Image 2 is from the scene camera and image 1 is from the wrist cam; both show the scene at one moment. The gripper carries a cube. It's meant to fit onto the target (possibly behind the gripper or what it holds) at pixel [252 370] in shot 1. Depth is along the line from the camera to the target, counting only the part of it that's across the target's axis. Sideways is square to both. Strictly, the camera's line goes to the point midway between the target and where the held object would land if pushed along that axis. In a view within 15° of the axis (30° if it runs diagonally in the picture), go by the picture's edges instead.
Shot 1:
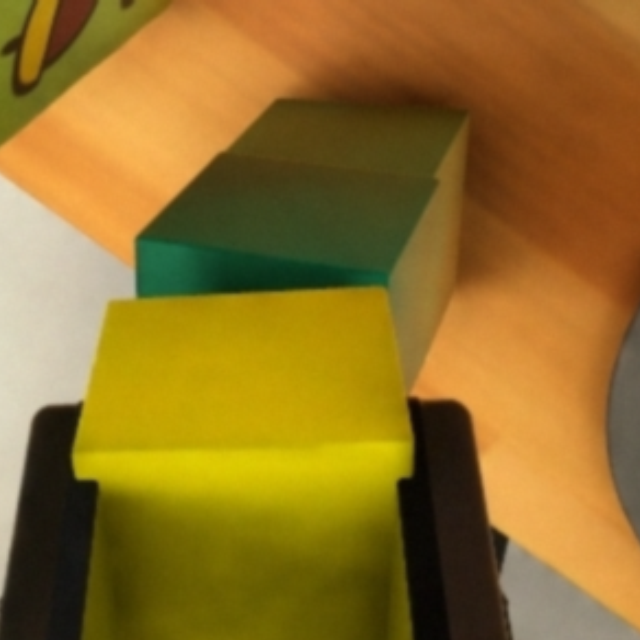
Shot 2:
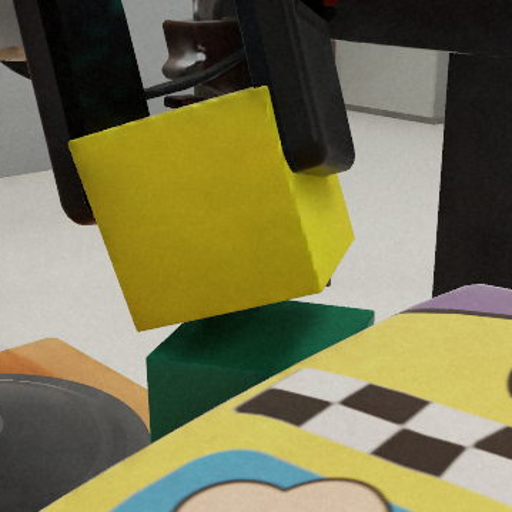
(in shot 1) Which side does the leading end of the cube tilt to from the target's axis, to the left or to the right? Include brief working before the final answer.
Leading end at (251, 411)
20 mm back along its center line: (249, 523)
If it were straight, that would be at (187, 515)
The difference has a component of 56.6 px to the right
At about 10.33 px/mm, that's 56.6 / 10.33 = 5.5 mm
Its tail end leans asin(5.5 / 20) = 16° that way, so its leading end points to the left
Final answer: Left
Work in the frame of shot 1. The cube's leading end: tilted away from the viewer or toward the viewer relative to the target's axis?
Away
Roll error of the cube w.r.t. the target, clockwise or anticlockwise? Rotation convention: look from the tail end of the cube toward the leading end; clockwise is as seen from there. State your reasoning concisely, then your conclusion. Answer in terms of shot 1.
Across its leading end, its midline runs from (122, 416) to (383, 406)
Matched to the target, that would run from (121, 408) to (383, 414)
So it's rolled about 4° anticlockwise
Final answer: Anticlockwise
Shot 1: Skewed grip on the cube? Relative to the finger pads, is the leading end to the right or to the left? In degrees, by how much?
0°
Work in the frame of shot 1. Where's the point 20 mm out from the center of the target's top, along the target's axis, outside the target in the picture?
(192, 462)
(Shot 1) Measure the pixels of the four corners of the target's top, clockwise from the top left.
(131, 236), (390, 275), (367, 497), (138, 448)
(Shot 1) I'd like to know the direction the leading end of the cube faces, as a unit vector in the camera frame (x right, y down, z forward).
[0.07, -0.56, 0.83]
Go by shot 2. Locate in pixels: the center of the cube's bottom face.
(254, 281)
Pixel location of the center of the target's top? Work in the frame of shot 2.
(268, 330)
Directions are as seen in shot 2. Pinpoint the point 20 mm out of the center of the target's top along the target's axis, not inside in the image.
(268, 210)
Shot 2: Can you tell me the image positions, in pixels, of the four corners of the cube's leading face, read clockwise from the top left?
(136, 333), (201, 272), (355, 237), (322, 293)
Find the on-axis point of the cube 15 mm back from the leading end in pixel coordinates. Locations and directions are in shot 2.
(225, 190)
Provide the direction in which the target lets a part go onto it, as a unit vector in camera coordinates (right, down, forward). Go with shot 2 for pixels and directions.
[-0.04, 0.93, 0.37]
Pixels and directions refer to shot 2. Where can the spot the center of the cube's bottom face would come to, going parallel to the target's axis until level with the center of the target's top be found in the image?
(254, 328)
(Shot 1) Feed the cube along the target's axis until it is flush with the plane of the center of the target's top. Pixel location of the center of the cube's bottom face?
(273, 376)
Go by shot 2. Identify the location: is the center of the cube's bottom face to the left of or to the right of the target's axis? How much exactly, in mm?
2.3 mm left
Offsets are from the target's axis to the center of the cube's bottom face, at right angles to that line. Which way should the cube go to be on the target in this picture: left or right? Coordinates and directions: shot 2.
right
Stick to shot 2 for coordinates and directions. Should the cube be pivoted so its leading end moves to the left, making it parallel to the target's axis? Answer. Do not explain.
Yes
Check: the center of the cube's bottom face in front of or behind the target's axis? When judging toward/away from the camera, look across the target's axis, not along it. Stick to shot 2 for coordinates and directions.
Behind
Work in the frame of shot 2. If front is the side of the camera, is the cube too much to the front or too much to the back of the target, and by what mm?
Too much to the back, 1.1 mm.
